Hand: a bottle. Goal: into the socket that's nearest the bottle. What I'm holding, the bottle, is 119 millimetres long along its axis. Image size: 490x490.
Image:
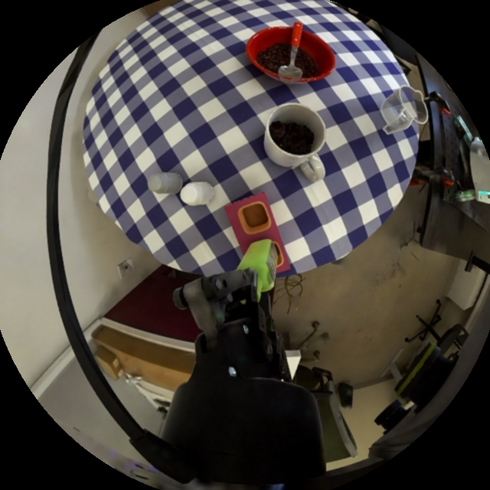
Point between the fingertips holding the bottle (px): [253, 285]
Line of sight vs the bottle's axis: 25°
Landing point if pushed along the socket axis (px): [263, 249]
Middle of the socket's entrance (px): [268, 256]
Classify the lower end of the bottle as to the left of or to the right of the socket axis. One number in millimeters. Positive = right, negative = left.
-7
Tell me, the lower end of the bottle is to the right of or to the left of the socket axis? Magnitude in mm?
7 mm left
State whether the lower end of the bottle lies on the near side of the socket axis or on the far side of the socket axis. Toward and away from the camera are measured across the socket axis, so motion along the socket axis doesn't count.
Near side
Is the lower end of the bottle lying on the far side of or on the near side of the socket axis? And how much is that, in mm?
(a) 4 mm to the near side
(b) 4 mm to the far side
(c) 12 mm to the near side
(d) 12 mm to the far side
c
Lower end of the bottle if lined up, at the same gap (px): [268, 258]
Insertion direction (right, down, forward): [0.09, -0.31, 0.95]
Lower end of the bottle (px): [263, 251]
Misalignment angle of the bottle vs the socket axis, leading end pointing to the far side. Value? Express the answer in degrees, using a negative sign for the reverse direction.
-4
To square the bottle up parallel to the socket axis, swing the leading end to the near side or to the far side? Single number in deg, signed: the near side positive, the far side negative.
-4
